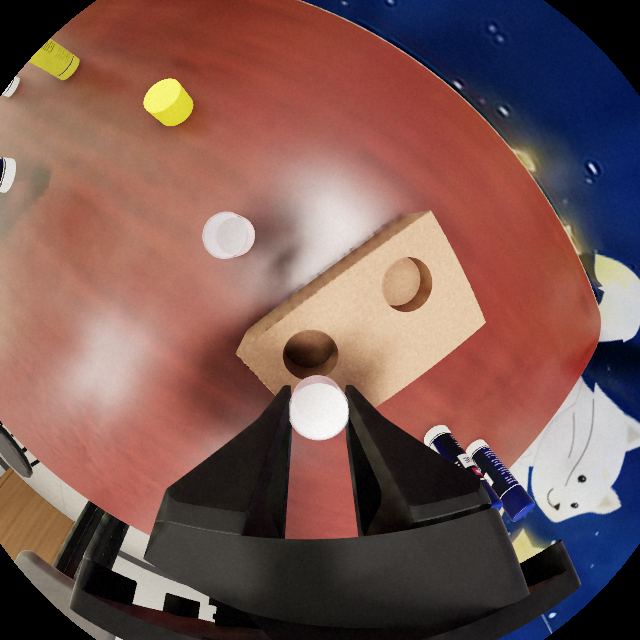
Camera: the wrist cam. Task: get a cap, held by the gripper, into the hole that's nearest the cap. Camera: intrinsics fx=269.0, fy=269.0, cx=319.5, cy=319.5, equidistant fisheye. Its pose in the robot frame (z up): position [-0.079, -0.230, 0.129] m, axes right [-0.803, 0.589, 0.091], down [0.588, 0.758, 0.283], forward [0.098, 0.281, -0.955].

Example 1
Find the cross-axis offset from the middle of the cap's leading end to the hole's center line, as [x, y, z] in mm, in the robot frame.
[-8.8, -15.7, 0.0]
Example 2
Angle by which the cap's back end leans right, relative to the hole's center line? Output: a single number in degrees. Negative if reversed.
-0.1
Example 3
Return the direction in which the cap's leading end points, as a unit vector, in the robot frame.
[0.19, 0.34, -0.92]
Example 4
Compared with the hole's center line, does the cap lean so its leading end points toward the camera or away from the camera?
away
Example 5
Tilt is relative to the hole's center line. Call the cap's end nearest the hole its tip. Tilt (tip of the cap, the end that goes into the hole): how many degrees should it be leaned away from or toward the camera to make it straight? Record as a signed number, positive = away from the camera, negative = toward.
-22.6°
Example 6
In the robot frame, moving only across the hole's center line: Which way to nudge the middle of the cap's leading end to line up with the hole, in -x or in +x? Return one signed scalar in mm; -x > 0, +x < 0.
9
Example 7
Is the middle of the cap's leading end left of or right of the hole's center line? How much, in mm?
0 mm
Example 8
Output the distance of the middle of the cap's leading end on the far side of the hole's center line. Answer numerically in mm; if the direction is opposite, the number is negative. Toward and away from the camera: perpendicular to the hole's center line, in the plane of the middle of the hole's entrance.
18
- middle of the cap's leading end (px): (317, 400)
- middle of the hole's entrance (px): (310, 356)
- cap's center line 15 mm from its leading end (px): (318, 406)
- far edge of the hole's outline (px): (314, 380)
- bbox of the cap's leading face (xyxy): [292, 375, 342, 424]
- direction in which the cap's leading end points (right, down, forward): [-0.04, 0.10, 0.99]
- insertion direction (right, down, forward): [-0.09, -0.28, 0.95]
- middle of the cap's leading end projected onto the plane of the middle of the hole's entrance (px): (315, 385)
